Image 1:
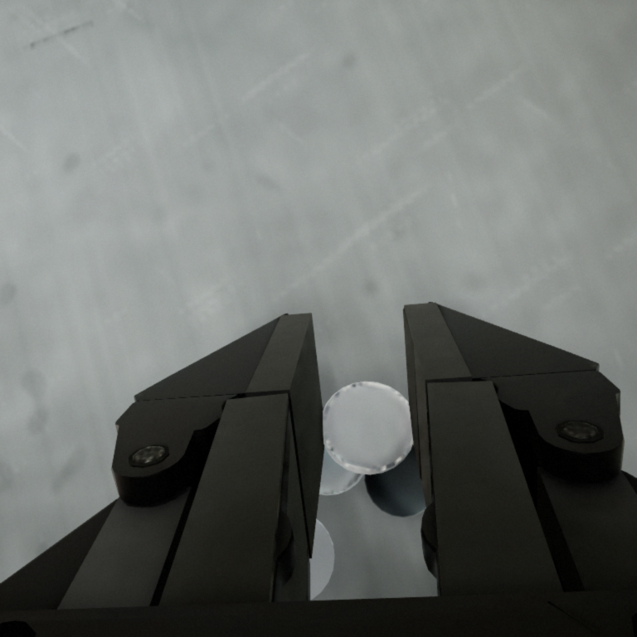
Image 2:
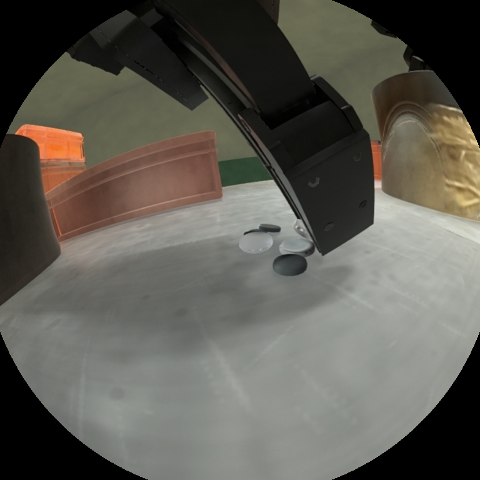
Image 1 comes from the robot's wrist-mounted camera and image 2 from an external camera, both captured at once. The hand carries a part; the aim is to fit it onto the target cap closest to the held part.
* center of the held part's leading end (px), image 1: [367, 428]
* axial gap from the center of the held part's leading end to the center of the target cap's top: 9.5 mm
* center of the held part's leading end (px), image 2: [311, 233]
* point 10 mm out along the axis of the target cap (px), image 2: [296, 226]
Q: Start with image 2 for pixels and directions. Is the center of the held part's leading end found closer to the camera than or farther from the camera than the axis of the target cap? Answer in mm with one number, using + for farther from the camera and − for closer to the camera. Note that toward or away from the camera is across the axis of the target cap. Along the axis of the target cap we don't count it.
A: -8.6
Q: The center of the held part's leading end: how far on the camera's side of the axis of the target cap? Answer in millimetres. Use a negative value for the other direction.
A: 8.6
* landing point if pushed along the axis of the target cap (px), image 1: [370, 426]
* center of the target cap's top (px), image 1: [326, 450]
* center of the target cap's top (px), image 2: [297, 244]
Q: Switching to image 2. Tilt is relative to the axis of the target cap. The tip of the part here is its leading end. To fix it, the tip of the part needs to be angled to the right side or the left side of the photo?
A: It needs to be angled to the right side.
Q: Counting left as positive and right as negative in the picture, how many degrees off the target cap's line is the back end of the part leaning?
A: -24°
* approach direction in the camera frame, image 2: [0.15, 0.92, 0.37]
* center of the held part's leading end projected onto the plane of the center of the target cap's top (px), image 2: [311, 252]
